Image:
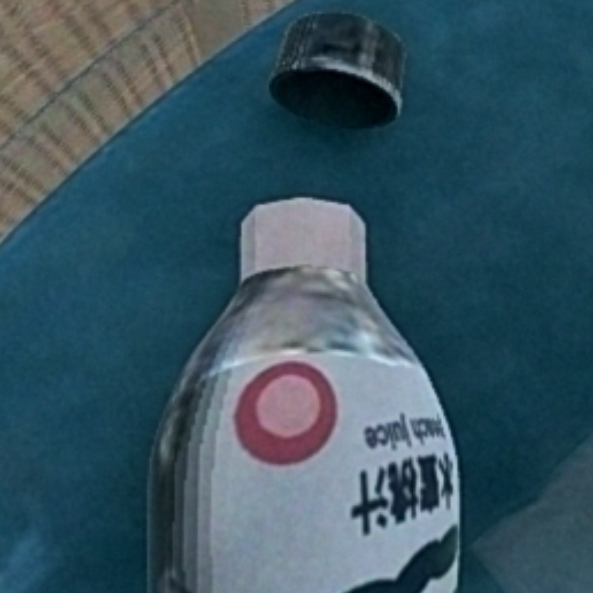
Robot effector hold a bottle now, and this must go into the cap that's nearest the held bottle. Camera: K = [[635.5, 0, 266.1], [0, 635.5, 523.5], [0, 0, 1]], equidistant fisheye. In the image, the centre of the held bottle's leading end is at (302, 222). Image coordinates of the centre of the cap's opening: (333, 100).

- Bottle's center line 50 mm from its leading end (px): (304, 437)
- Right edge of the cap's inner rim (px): (390, 114)
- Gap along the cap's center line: 37 mm
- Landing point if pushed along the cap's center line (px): (332, 86)
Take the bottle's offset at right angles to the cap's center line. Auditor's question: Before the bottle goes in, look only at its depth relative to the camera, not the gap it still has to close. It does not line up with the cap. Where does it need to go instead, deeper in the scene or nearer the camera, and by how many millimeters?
Deeper in the scene, 8 mm
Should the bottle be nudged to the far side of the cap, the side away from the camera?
Yes
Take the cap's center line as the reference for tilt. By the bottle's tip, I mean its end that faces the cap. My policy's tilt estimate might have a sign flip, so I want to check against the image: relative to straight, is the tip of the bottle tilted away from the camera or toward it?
The tip is tilted away from the camera.
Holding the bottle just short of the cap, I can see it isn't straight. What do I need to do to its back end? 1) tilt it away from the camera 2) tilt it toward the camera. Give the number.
1
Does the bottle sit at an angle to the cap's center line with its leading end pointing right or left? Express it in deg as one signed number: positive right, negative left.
-12
